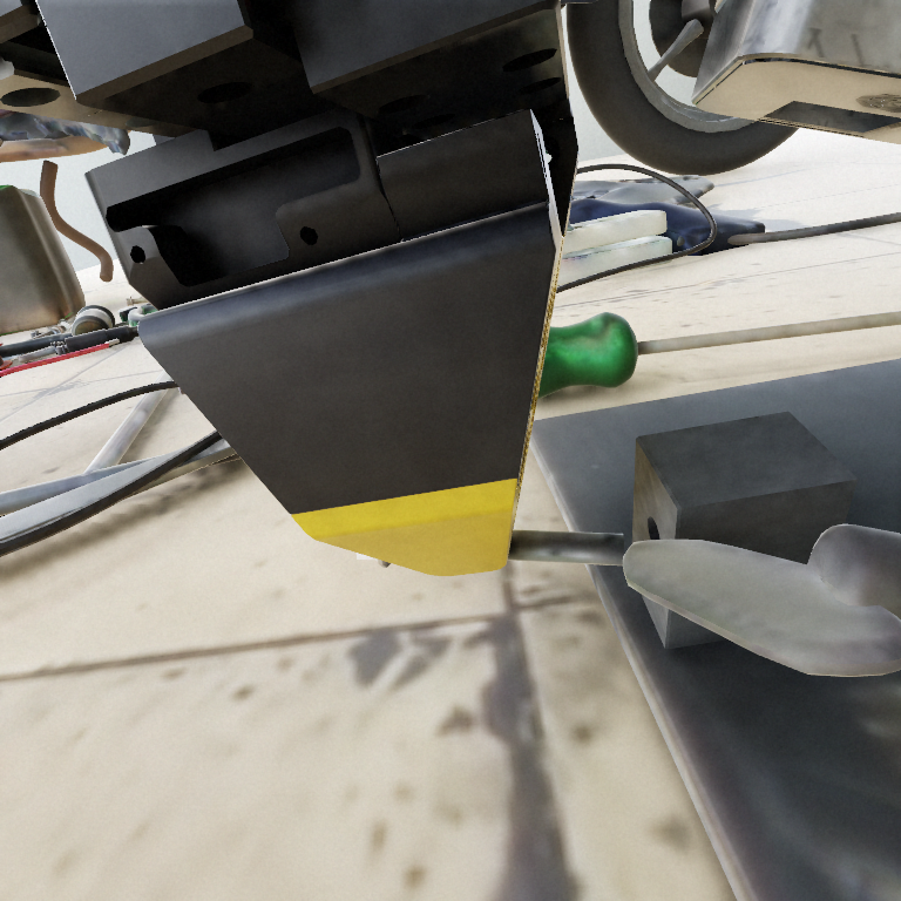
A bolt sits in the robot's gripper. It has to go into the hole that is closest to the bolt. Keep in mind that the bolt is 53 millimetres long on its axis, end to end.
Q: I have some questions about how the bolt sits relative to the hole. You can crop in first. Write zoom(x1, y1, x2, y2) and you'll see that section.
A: zoom(490, 440, 710, 660)
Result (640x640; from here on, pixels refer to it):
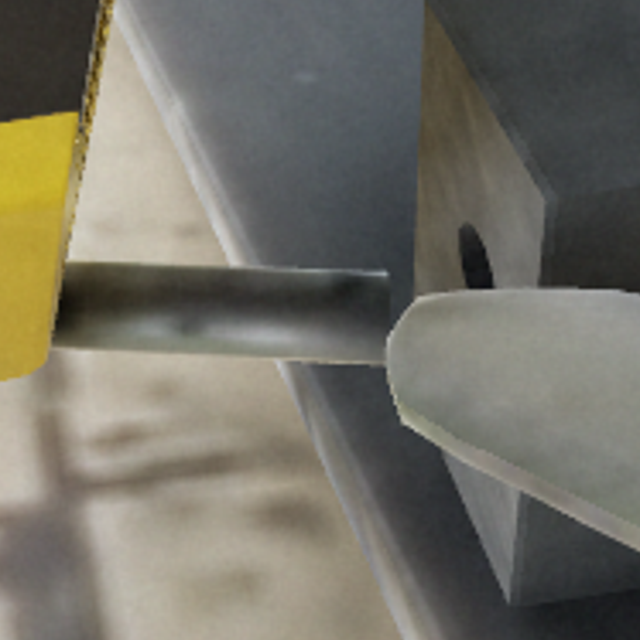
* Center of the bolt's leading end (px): (387, 318)
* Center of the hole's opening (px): (477, 272)
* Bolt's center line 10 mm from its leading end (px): (232, 311)
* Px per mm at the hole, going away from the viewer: 4.3
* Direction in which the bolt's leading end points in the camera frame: [0.98, 0.01, -0.20]

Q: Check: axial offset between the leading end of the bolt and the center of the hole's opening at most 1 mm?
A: No
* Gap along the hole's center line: 6.0 mm
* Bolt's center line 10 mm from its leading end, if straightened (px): (236, 343)
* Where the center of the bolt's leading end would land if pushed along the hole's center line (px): (476, 303)

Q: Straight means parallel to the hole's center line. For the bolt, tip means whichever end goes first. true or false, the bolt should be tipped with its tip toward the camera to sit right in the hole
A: false

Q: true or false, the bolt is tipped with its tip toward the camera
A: true

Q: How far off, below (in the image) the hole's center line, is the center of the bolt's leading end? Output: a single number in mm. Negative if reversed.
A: 2.0

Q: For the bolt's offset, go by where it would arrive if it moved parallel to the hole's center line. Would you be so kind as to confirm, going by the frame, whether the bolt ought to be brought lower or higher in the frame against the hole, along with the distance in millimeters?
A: Higher, 2.0 mm

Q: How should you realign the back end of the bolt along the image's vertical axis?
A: Tilt it down

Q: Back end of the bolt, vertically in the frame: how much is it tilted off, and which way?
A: 12°, up
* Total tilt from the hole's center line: 15°
